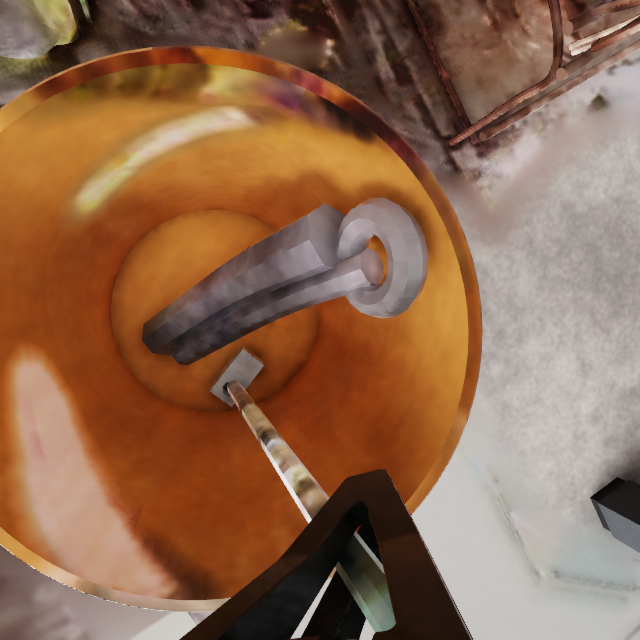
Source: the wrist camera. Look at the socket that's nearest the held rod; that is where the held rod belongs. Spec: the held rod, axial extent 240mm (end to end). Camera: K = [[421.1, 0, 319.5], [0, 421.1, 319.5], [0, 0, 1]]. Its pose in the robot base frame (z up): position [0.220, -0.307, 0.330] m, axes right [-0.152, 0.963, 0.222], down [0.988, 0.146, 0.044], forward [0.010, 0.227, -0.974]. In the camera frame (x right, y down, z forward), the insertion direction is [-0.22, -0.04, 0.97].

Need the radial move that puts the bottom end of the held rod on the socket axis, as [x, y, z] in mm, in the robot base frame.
[2.5, -2.5, 0.0]

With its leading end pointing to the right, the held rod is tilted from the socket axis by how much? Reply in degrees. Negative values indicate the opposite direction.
-7

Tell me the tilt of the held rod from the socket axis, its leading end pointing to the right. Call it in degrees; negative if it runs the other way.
-7
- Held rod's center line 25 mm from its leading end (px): [239, 395]

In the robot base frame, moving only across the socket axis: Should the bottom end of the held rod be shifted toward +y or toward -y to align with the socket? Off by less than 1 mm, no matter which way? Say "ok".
-y
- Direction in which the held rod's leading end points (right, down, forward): [-0.35, -0.07, 0.94]
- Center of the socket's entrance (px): [229, 389]
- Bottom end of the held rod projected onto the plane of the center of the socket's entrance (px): [233, 386]

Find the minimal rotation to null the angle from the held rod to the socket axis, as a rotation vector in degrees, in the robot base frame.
[8, -1, 0]

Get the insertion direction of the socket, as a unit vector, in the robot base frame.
[0.00, 0.00, -1.00]

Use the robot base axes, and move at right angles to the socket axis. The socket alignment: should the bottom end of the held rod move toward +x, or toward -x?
+x
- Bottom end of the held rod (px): [233, 386]

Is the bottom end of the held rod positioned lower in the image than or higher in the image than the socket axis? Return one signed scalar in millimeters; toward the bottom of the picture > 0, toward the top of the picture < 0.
-2.1
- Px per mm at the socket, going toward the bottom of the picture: 1.3

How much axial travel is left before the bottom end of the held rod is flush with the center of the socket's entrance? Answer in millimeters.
Unclear when looking along the axis: roughly 0 to 15 mm. A side view would help.

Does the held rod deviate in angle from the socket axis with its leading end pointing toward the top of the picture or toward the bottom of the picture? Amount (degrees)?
2 degrees up

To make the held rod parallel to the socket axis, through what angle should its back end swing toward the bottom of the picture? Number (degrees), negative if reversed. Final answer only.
-2
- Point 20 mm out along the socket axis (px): [230, 395]
